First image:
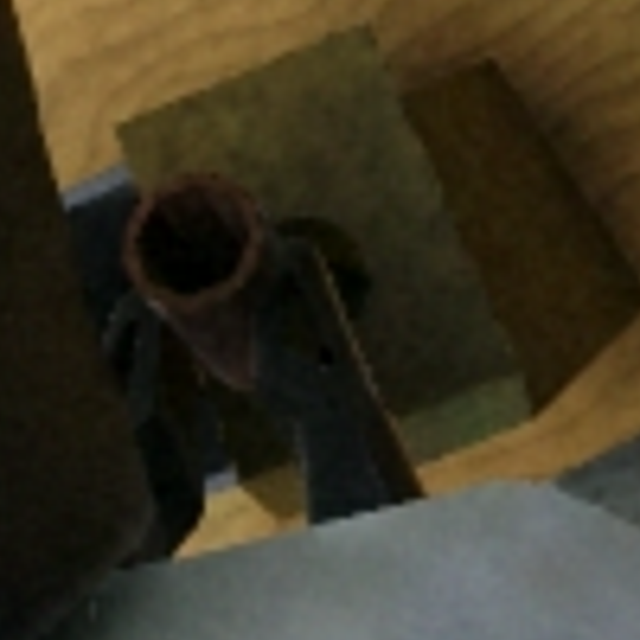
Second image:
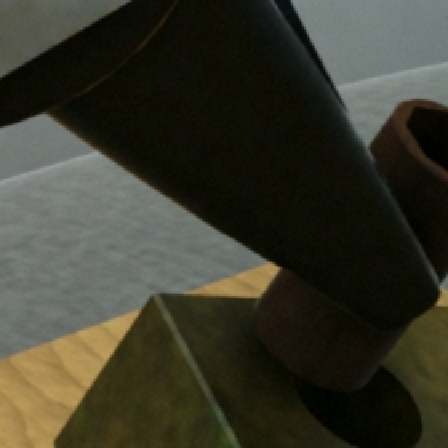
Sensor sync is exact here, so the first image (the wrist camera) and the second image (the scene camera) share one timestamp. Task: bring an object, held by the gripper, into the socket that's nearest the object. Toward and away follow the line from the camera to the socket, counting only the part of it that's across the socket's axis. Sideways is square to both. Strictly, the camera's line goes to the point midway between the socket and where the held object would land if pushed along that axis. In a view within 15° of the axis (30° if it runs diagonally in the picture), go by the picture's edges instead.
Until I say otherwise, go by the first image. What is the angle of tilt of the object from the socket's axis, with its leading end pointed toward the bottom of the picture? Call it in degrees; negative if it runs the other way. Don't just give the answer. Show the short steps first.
Leading end at (264, 332)
30 mm back along its center line: (191, 239)
If it were straight, that would be at (205, 250)
The difference has a component of 11.8 px toward the top of the picture
At about 9.28 px/mm, that's 11.8 / 9.28 = 1.3 mm
Its rear end leans asin(1.3 / 30) = 2° that way, so its leading end points toward the bottom of the picture
Answer: 2

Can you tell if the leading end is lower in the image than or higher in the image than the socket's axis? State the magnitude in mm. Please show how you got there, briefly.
Leading end at (264, 332), socket at (300, 282)
Gap along the axis ≈ 2.3 mm
Pushed straight in, it lands at (268, 337)
Its miss has a component of 53.6 px toward the bottom of the picture
Scale that way ≈ 8.03 px/mm
Offset = 53.6 / 8.03 = 6.7 mm
Answer: lower, 6.7 mm

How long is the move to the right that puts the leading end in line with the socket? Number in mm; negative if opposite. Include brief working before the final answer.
Leading end at (264, 332), socket at (300, 282)
Gap along the axis ≈ 2.3 mm
Pushed straight in, it lands at (268, 337)
Its miss has a component of 32.6 px to the left
Scale that way ≈ 8.34 px/mm
Offset = 32.6 / 8.34 = 3.9 mm
Answer: 3.9

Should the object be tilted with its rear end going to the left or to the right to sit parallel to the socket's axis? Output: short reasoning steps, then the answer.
Leading end at (264, 332)
30 mm back along its center line: (191, 239)
If it were straight, that would be at (205, 250)
The difference has a component of 14.2 px to the left
At about 9.63 px/mm, that's 14.2 / 9.63 = 1.5 mm
Its rear end leans asin(1.5 / 30) = 3° that way, so its leading end points to the right
Answer: right
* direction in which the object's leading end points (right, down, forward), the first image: [0.24, 0.52, 0.82]
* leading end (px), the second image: (310, 343)
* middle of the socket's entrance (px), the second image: (357, 398)
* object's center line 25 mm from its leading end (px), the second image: (430, 180)
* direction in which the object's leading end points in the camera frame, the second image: [-0.54, 0.66, 0.53]
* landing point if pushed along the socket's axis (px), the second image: (300, 357)
